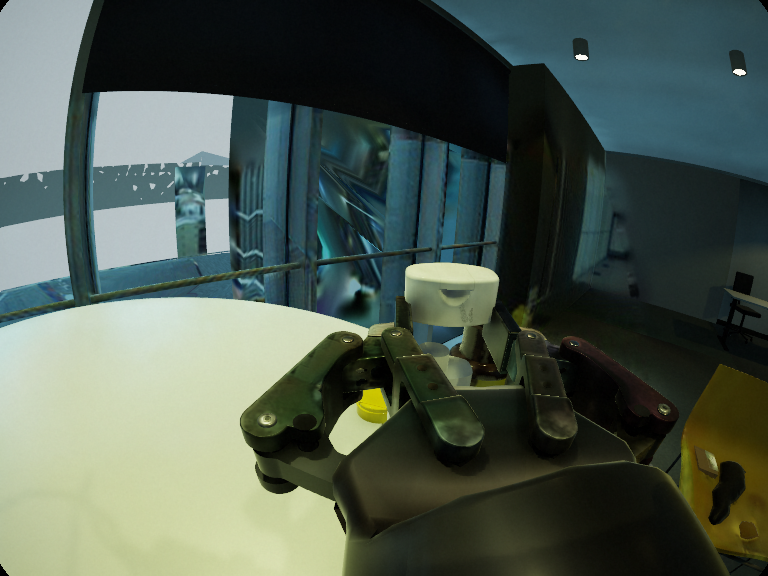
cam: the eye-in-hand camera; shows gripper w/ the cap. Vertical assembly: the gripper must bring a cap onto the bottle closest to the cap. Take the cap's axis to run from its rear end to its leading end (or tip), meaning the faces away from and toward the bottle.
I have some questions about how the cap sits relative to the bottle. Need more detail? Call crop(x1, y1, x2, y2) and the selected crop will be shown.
crop(360, 230, 520, 390)
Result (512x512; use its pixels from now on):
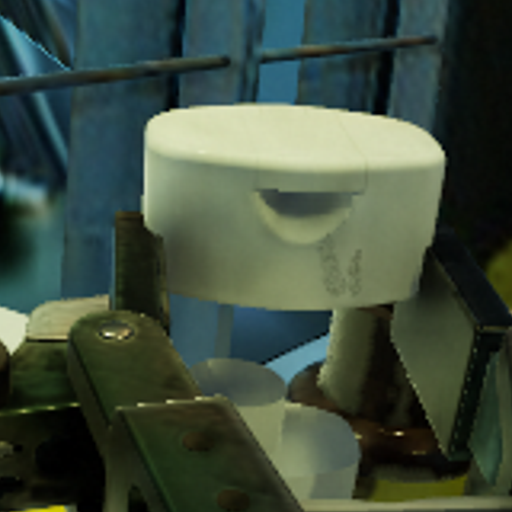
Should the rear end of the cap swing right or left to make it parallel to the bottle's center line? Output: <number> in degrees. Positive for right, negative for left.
0
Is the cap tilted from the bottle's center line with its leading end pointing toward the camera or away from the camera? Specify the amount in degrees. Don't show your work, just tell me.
Away, 5 degrees
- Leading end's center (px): [283, 268]
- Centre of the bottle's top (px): [235, 381]
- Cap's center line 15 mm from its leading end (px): [292, 181]
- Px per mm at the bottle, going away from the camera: 2.6
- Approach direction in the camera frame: [-0.05, 0.96, 0.27]
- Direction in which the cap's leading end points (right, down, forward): [-0.02, 0.93, 0.36]
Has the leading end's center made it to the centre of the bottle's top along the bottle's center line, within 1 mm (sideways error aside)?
No
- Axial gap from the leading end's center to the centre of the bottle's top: 21.1 mm
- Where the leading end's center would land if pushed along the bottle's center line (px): [268, 385]
